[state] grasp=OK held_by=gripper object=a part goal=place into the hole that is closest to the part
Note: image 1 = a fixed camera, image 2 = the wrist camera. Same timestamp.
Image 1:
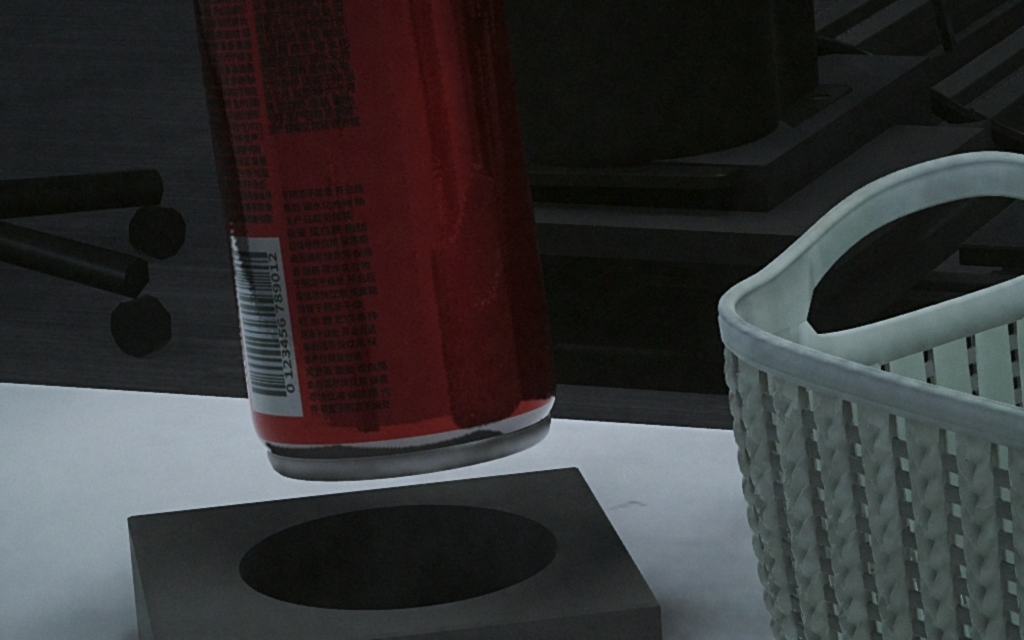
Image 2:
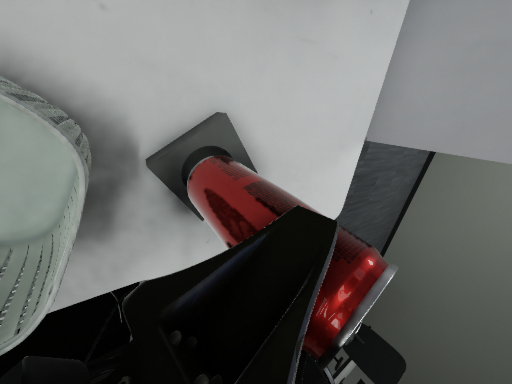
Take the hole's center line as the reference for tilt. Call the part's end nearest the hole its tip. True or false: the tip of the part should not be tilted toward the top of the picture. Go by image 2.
True
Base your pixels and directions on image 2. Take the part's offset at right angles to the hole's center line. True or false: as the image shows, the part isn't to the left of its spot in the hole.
False
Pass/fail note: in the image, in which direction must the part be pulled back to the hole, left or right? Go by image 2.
Right
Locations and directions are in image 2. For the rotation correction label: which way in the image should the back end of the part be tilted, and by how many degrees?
Left, 6°
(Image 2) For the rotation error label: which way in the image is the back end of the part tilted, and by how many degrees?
Right, 6°
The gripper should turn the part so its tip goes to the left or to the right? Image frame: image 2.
So the tip goes to the right.
